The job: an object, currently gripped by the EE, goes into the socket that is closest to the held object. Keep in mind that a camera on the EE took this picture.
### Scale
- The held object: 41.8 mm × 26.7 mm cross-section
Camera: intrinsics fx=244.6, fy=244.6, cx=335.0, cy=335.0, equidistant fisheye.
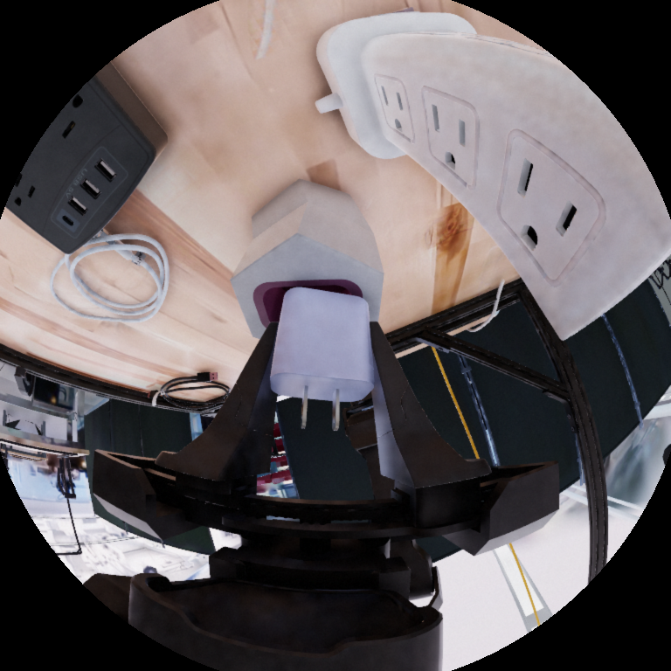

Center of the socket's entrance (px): (308, 309)
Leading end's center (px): (324, 309)
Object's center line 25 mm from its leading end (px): (322, 352)
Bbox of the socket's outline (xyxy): [262, 285, 352, 329]
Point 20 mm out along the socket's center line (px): (304, 339)
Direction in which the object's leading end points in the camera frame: [0.01, -0.83, 0.56]
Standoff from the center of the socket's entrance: 2.1 mm
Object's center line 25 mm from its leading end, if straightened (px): (322, 348)
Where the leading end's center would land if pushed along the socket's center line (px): (324, 306)
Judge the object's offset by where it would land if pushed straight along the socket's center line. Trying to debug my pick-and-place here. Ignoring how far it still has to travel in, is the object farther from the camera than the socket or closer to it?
Closer
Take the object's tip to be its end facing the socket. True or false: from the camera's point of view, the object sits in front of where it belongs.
True
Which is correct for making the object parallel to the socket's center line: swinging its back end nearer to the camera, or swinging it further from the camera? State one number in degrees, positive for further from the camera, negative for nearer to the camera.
-7
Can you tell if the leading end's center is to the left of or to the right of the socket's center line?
Right
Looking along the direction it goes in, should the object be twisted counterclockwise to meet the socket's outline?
Yes.
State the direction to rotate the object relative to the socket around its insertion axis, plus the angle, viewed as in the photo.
counterclockwise, 15°
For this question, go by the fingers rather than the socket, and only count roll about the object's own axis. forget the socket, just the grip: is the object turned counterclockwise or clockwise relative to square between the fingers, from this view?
clockwise
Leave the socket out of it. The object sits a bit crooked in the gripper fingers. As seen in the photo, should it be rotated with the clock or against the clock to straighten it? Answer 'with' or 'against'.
against
